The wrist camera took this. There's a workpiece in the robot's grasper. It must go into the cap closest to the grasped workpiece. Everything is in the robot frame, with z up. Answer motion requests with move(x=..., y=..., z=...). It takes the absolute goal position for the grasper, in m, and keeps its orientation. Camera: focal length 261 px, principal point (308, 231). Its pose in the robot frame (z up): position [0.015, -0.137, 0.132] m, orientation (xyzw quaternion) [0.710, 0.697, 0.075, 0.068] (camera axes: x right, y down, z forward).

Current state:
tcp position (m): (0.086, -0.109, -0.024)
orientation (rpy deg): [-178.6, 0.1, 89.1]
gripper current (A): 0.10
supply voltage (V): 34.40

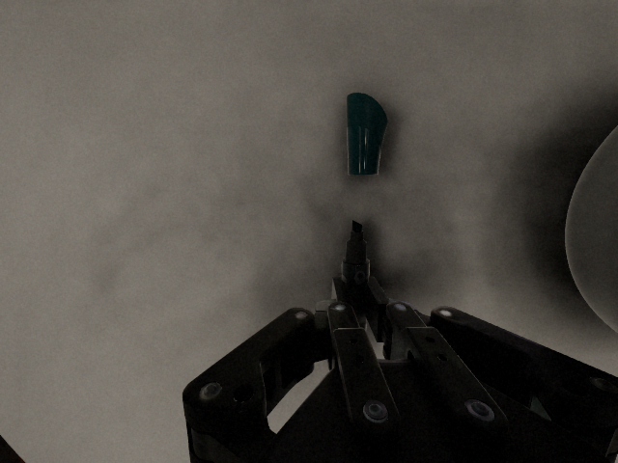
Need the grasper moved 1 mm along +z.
move(x=0.086, y=-0.109, z=-0.023)
